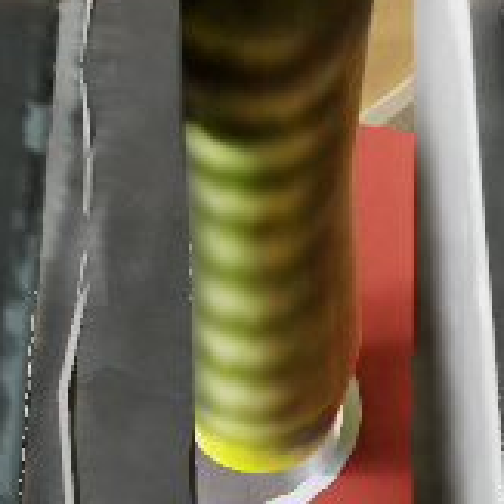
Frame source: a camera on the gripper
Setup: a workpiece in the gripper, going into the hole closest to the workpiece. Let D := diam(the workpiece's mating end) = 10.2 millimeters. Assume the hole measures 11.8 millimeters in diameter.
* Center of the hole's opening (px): [231, 412]
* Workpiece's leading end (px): [262, 408]
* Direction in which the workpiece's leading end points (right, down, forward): [-0.03, 0.76, 0.65]
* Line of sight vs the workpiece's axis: 36 deg
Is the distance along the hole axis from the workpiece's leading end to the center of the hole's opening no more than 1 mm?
Yes
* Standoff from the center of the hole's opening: 0.5 mm
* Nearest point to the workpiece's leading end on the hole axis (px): [231, 407]
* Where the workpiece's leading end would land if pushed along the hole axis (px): [262, 413]
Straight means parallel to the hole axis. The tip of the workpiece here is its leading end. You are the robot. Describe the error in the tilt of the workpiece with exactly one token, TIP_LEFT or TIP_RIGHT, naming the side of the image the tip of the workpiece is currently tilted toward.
TIP_LEFT
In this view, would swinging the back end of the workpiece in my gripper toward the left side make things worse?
No
